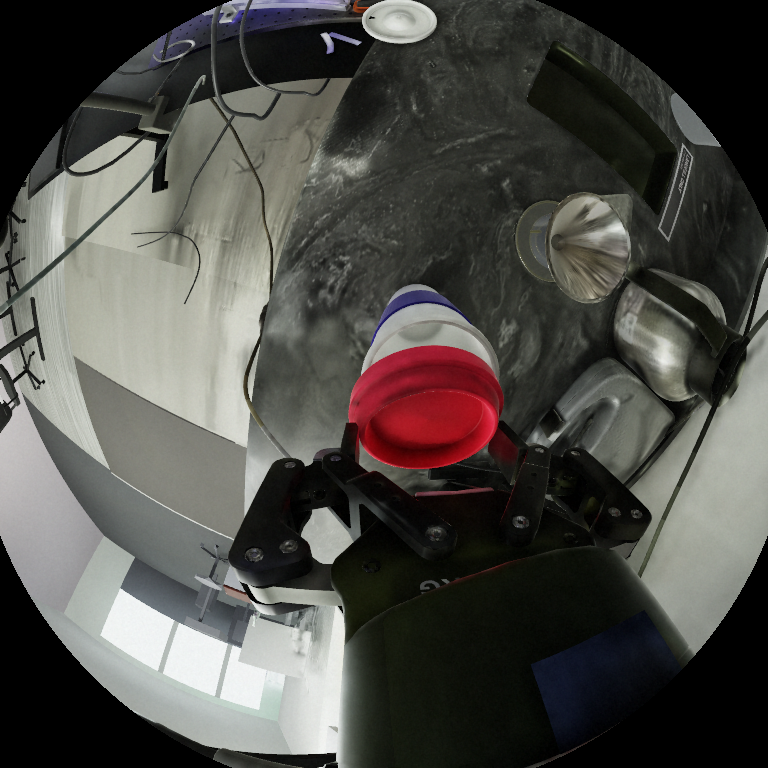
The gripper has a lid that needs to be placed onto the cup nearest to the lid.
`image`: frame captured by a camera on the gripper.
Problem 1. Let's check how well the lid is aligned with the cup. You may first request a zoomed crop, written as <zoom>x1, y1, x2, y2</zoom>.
<zoom>310, 240, 560, 490</zoom>
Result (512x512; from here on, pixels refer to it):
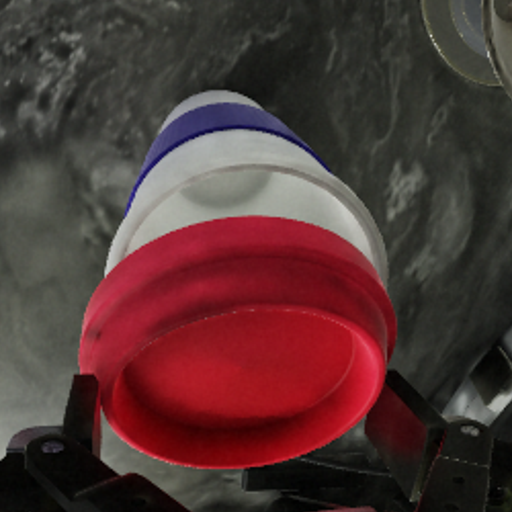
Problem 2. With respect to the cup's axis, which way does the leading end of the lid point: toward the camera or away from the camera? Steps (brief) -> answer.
If it were straight, the lid would be seen about 35° from end-on
It's seen about 50° from end-on
Its tail end leans 50 - 35 = 15° away from the camera, so its leading end points toward the camera
So: Toward
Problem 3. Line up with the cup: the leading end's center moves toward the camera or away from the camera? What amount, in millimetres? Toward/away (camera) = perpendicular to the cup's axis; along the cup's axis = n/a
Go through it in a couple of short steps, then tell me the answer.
Leading end at (237, 337), cup at (249, 297)
Gap along the axis ≈ 12.6 mm
Pushed straight on, it lands at (233, 314)
Its miss has a component of 13.9 px away from the camera
Scale that way ≈ 2.74 px/mm
Offset = 13.9 / 2.74 = 5.1 mm
So: 5.1 mm toward
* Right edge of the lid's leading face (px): (384, 311)
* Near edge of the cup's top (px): (225, 159)
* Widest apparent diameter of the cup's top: 286 px
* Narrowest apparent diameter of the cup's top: 247 px
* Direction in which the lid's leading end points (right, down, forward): [-0.02, -0.71, 0.71]
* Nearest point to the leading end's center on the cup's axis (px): (253, 320)
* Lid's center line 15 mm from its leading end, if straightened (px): (241, 369)
